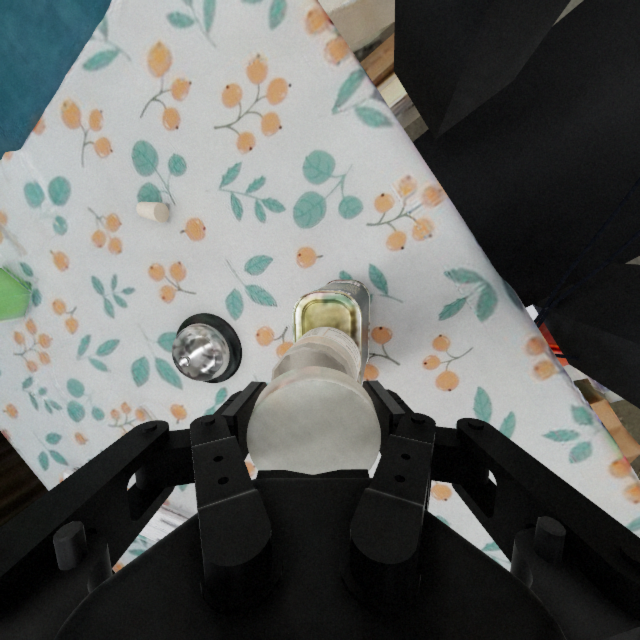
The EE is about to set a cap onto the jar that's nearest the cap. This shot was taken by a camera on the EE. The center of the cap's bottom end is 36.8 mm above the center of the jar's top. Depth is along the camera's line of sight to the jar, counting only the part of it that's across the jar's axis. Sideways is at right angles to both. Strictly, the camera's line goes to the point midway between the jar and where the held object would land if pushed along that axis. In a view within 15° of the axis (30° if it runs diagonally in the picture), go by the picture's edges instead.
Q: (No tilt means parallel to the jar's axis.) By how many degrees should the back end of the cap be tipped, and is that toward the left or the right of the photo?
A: 13°, toward the left.
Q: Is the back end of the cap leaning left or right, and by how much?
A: Right, 13°
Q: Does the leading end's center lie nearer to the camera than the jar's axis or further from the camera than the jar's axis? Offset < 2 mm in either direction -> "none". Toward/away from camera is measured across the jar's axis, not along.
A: Nearer
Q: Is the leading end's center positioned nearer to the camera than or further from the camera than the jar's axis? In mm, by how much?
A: Nearer, 6.6 mm
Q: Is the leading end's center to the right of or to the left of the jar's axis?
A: Right
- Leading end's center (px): (314, 423)
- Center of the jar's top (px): (309, 388)
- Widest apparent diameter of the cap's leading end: 124 px
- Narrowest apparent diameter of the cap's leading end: 109 px
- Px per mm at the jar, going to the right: 1.8
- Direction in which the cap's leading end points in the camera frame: [-0.01, -0.25, 0.97]
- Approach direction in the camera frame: [0.23, -0.22, 0.95]
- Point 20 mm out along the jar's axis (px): (299, 405)
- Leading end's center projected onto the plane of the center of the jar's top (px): (330, 387)
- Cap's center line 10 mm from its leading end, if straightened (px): (308, 436)
